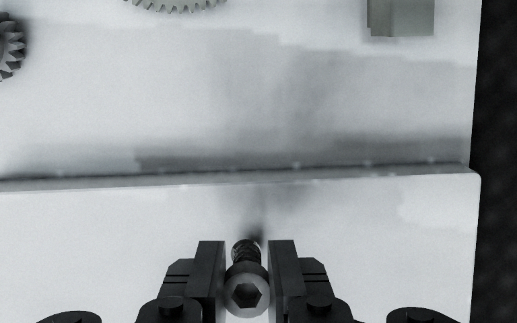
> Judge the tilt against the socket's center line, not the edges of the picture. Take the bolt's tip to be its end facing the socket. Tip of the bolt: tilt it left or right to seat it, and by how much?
Left by 6°
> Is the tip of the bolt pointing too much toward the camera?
No
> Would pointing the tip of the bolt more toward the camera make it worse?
No
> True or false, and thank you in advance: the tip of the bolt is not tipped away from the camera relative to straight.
False
